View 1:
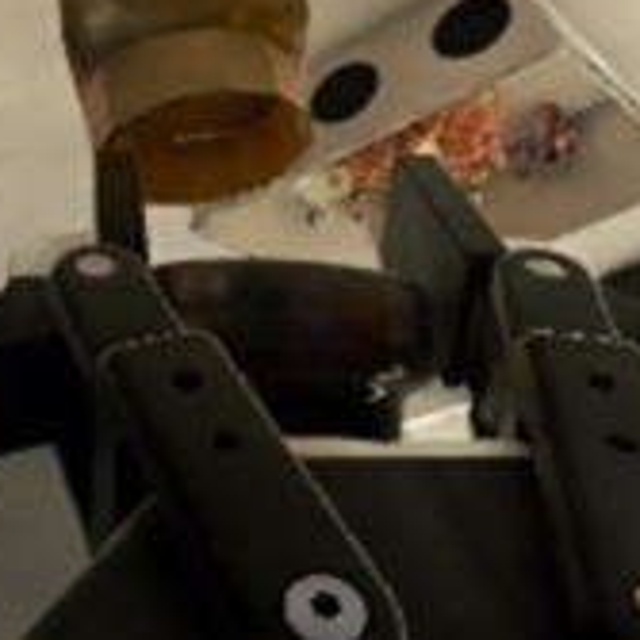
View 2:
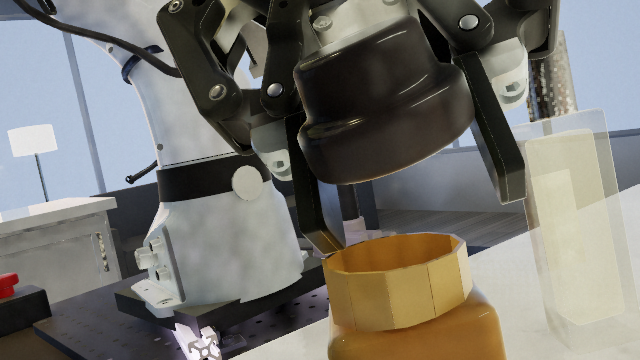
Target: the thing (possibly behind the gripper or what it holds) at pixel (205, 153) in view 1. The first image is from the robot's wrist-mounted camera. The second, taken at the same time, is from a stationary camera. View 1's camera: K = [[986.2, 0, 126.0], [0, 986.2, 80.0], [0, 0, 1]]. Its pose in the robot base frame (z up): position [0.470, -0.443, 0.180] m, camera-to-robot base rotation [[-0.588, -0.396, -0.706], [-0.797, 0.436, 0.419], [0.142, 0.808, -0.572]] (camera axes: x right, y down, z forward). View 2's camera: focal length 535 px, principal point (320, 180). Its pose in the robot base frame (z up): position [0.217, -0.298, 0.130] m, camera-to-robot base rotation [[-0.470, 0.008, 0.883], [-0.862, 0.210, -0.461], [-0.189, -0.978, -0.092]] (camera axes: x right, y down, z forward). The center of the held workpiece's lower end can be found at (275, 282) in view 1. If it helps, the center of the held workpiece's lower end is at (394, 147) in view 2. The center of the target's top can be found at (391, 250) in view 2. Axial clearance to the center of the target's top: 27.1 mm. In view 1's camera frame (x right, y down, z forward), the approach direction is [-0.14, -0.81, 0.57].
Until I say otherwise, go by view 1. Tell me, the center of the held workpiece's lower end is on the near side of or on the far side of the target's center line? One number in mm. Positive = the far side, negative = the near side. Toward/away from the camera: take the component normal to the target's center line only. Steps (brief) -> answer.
View 1: leading end at (275, 282), target at (205, 153)
View 2: leading end at (394, 147), target at (391, 250)
Let g be the gap along the axis, d the offset away from view 1's camera, and s the offset to the right in view 1
s ≈ 6.5 mm
In view 1 it looks 21.7 mm out along the axis: 0.87 g + 0.5 d - 0.01 s = 21.7
In view 2 it looks 27.4 mm out along the axis: 0.97 g - 0.24 d + 0.04 s = 27.4
Solving: g = 27.1 mm, d = -3.6 mm
So: -3.6
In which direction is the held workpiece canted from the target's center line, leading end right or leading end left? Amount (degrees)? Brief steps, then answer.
Leading end at (275, 282)
10 mm back along its center line: (275, 348)
If it were straight, that would be at (291, 344)
The difference has a component of 16.3 px left
At about 6.69 px/mm, that's 16.3 / 6.69 = 2.4 mm
Its rear end leans asin(2.4 / 10) = 14° that way, so its leading end points right
So: Right, 14 degrees
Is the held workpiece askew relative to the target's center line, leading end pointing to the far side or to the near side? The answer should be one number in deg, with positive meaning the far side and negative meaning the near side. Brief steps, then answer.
If it were straight, the held workpiece would be seen about 68° from end-on
It's seen about 80° from end-on
Its rear end leans 80 - 68 = 12° to the far side, so its leading end points to the near side
So: -12
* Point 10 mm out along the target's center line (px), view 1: (216, 204)
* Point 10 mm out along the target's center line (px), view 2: (384, 214)
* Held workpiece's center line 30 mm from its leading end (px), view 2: (351, 44)
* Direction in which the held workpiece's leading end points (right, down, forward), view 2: [0.41, 0.86, 0.30]
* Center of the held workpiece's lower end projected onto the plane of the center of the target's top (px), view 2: (411, 243)
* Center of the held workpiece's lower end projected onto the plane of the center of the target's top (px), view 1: (239, 134)
